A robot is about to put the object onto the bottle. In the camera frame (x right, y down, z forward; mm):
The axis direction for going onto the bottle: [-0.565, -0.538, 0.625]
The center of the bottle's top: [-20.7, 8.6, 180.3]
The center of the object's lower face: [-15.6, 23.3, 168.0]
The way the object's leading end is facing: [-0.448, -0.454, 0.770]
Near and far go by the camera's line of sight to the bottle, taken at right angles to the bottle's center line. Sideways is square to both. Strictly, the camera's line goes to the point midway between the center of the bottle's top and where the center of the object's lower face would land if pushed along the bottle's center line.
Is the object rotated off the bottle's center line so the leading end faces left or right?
right
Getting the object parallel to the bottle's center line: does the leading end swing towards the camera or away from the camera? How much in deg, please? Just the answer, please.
11.3° towards
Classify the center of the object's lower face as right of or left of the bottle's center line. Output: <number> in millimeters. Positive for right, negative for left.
-7
